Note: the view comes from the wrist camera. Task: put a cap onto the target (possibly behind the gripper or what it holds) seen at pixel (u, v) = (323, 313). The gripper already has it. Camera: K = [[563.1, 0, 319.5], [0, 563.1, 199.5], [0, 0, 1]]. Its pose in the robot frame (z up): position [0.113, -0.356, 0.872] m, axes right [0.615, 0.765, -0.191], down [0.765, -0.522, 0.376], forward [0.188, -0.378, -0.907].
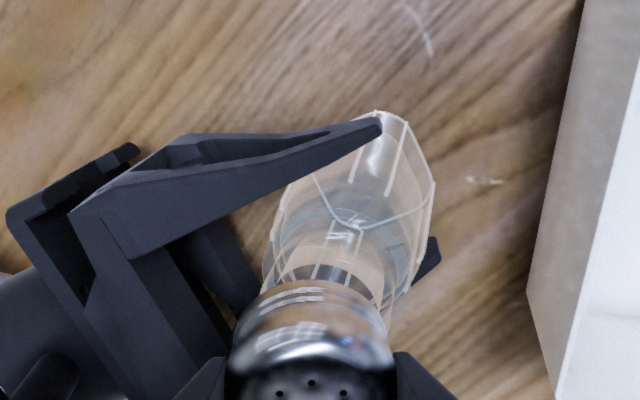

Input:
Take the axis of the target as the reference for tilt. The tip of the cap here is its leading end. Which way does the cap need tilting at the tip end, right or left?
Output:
Right
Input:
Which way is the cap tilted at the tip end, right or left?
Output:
Left
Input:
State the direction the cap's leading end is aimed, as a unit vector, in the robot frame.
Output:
[-0.15, -0.16, -0.98]
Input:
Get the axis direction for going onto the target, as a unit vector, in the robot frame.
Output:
[0.00, 0.00, -1.00]
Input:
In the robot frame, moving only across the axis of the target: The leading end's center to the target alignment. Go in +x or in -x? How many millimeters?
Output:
-x, 2.1 mm
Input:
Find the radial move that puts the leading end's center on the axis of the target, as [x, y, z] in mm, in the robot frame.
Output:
[-2.1, 3.6, 0.0]
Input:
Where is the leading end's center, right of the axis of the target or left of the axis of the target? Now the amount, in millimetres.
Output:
left, 0.4 mm
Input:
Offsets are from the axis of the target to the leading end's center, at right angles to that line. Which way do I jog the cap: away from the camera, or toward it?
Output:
toward
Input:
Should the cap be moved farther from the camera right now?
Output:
No
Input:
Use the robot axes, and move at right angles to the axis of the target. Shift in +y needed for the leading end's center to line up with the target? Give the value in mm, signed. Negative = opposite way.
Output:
+3.6
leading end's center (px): (310, 345)
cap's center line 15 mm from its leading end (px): (311, 394)
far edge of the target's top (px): (306, 363)
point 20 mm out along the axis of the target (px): (303, 371)
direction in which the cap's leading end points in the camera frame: [-0.03, -0.40, 0.92]
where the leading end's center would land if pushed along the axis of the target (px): (316, 327)
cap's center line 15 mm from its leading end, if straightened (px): (294, 392)
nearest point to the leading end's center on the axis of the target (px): (317, 330)
